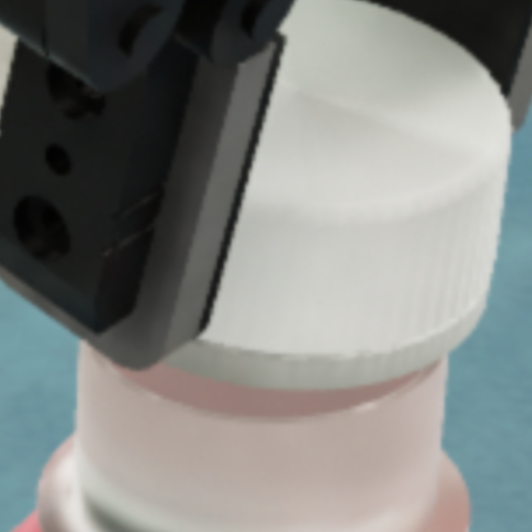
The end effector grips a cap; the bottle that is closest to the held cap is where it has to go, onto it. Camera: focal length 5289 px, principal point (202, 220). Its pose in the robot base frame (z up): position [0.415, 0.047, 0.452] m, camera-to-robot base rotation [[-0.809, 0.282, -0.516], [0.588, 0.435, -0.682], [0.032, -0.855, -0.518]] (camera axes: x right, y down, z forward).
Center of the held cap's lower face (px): (269, 266)
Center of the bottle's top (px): (265, 322)
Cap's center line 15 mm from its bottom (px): (287, 132)
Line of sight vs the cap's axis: 56°
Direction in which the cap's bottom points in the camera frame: [-0.10, 0.83, 0.55]
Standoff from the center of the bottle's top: 3.5 mm
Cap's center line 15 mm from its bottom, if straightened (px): (276, 128)
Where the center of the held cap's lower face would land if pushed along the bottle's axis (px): (268, 297)

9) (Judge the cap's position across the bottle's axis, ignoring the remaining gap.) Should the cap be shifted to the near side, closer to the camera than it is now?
Yes

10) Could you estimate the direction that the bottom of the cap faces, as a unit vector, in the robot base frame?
[0.03, -0.07, -1.00]

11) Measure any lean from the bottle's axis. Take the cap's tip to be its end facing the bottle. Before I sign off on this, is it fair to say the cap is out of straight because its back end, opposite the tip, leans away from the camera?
No

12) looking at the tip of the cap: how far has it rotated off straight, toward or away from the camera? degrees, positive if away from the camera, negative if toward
+2°

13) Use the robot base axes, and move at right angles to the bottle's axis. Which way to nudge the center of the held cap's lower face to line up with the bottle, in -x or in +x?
+x

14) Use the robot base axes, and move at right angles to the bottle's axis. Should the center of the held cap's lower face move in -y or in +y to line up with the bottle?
+y

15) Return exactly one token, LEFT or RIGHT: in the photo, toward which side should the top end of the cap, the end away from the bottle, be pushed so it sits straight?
LEFT

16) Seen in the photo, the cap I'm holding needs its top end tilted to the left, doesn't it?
Yes
